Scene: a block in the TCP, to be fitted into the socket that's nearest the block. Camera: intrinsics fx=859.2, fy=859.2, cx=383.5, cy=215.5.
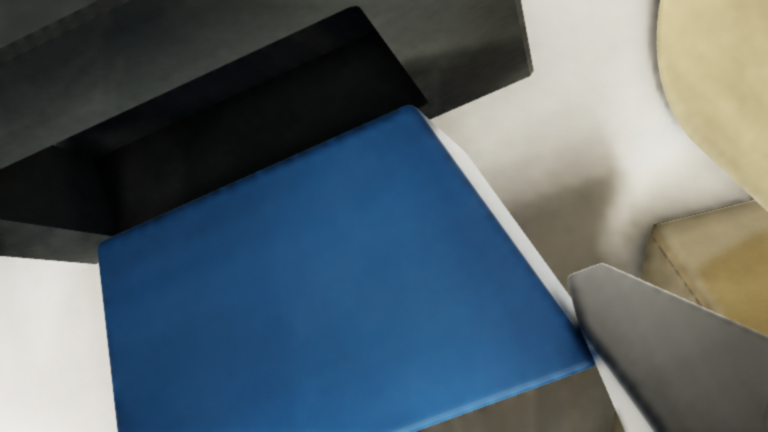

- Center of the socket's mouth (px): [212, 147]
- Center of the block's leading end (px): [301, 190]
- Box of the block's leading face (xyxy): [90, 98, 466, 251]
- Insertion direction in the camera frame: [-0.35, -0.92, 0.17]
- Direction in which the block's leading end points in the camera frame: [-0.36, -0.92, 0.15]
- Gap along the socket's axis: 4.3 mm
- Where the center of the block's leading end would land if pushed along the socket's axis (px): [289, 157]
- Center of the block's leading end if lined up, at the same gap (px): [225, 185]
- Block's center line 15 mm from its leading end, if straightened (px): [345, 310]

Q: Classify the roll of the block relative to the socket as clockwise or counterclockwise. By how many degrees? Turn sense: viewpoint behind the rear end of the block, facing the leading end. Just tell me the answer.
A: 2° counterclockwise

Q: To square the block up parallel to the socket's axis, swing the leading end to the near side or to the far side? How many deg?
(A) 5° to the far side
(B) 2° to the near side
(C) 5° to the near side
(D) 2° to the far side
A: D

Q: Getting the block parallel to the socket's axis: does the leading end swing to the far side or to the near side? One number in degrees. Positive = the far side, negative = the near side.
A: 2

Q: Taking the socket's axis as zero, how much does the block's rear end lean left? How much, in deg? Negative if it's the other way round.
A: 0

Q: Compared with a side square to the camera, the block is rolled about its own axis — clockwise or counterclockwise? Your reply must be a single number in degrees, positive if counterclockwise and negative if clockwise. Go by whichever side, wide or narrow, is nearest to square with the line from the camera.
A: 16

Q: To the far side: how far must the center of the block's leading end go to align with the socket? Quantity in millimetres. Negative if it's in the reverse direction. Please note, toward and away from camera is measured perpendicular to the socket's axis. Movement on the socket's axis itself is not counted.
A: -12.7

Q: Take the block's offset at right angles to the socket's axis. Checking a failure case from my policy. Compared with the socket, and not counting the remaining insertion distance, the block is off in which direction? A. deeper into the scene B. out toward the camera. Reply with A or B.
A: A
